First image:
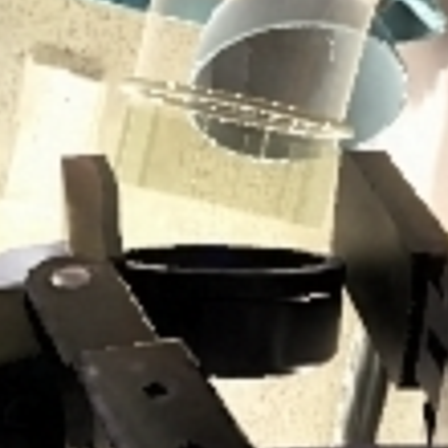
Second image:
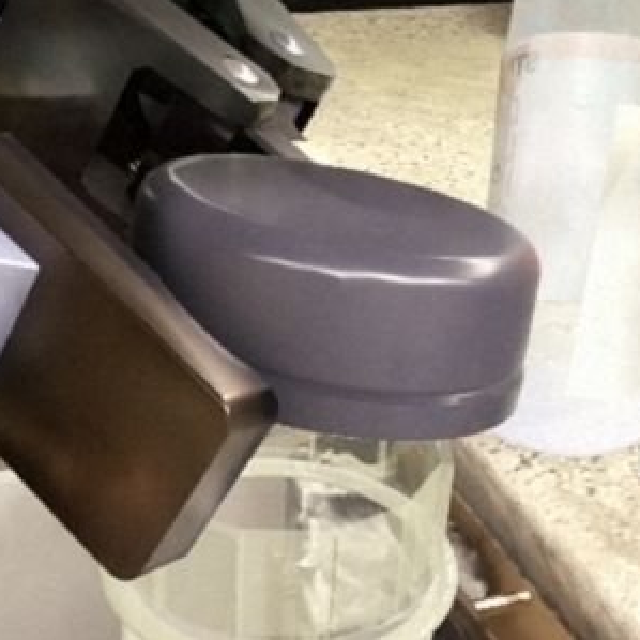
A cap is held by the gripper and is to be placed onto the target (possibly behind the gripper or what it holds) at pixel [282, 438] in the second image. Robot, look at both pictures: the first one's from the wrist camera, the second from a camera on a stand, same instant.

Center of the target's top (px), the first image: (211, 203)
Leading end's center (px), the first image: (220, 256)
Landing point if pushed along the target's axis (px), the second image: (313, 427)
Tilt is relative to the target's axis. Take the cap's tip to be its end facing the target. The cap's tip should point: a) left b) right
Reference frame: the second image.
b
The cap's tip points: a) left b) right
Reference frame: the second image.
a
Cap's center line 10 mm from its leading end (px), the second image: (335, 262)
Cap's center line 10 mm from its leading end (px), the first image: (220, 318)
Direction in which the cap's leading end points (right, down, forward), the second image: [-0.19, 0.90, 0.39]
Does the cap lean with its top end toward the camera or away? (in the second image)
away
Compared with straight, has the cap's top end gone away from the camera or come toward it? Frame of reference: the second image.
Away
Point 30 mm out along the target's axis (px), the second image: (293, 154)
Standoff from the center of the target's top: 8.1 mm
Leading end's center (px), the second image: (317, 358)
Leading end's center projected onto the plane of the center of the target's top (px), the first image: (232, 208)
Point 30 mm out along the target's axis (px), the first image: (169, 385)
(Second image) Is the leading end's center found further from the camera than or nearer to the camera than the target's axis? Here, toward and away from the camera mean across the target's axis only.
Further
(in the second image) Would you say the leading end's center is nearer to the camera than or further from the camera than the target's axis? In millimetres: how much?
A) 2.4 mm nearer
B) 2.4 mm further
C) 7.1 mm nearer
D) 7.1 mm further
B
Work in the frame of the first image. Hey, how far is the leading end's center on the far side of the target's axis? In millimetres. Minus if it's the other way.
+2.0
